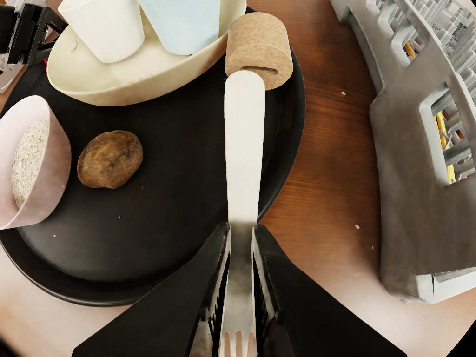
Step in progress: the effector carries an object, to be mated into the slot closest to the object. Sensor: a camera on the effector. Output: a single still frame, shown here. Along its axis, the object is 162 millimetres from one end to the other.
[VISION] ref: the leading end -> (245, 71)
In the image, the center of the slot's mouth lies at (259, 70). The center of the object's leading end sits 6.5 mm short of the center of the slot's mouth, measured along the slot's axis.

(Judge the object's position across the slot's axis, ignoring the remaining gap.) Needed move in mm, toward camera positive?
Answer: -5.6 mm

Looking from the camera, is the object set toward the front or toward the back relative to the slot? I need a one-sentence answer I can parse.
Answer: It is set toward the front.

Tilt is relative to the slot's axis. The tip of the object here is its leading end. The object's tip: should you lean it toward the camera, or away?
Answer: away

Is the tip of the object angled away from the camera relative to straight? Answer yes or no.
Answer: no

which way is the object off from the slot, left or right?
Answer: left
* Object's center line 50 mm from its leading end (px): (243, 152)
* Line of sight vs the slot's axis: 45°
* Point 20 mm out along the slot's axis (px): (259, 94)
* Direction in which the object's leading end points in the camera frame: [0.03, -0.98, 0.19]
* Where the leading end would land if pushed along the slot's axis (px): (245, 63)
